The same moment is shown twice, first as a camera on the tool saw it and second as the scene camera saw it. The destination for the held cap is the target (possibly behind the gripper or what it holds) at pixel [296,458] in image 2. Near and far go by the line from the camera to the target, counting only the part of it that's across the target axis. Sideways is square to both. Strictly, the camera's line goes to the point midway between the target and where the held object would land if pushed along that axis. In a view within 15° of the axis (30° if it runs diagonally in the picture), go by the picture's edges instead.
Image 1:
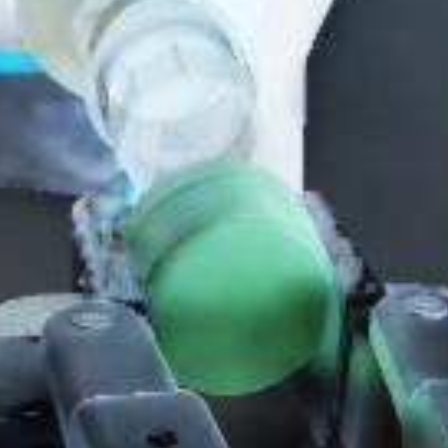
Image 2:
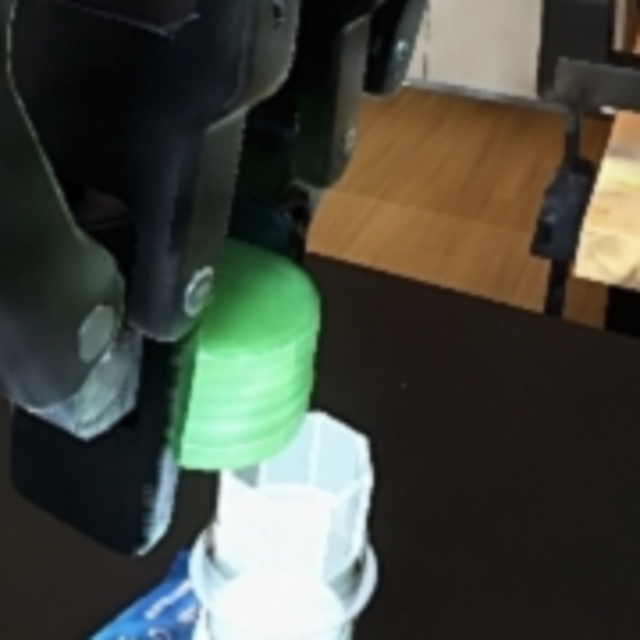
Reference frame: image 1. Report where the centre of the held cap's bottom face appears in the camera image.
x=214, y=247
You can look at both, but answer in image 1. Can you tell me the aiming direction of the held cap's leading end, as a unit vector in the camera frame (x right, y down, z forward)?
[0.01, -0.40, 0.92]
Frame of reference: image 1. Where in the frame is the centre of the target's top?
x=193, y=144
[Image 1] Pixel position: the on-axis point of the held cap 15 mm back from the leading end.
x=235, y=302
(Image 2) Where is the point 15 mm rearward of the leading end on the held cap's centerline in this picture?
x=217, y=305
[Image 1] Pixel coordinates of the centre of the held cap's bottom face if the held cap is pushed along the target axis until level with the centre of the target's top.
x=207, y=224
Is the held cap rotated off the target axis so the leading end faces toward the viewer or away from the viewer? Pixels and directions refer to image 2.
Away
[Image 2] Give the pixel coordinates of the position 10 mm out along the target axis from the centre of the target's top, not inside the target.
x=302, y=395
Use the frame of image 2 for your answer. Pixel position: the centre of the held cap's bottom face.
x=207, y=401
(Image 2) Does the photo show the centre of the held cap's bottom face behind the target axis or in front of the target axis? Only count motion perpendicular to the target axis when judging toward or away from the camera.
Behind
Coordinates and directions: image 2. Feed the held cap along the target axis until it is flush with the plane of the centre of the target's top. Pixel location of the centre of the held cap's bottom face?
x=205, y=439
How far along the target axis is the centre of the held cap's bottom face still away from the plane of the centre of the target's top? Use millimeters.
6 mm
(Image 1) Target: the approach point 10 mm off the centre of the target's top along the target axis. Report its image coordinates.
x=205, y=179
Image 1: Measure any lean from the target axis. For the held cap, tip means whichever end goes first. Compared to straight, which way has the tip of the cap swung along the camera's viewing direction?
Away from the camera
